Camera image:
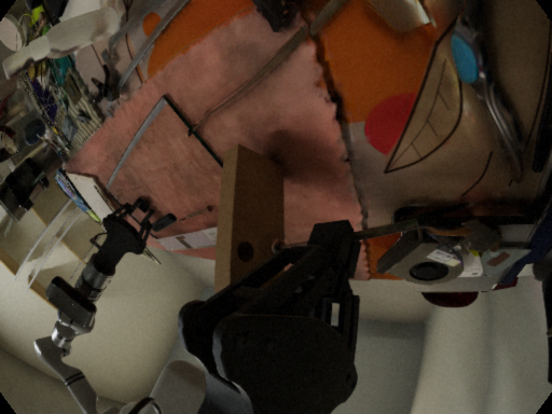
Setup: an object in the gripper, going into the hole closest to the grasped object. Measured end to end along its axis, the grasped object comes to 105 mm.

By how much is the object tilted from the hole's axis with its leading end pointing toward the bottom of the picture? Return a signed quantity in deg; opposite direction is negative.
1

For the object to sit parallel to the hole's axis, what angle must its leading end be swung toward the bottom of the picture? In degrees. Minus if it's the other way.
-1

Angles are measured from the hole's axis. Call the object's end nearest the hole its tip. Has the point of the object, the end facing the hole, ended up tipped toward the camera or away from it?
Toward the camera

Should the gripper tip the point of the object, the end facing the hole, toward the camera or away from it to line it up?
Away from it

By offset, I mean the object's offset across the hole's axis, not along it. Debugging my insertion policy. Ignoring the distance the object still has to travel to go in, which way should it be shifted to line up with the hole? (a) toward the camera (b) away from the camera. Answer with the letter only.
a

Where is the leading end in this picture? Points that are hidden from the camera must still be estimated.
[275, 248]

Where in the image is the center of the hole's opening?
[245, 251]

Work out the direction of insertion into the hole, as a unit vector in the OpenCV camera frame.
[-0.73, 0.22, 0.65]

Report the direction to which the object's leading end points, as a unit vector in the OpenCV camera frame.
[-0.78, 0.24, 0.59]

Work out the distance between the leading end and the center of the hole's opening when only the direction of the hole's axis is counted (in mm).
17.8 mm

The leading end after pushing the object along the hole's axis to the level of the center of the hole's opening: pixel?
[255, 250]

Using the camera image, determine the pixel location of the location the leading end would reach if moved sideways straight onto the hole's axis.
[266, 249]
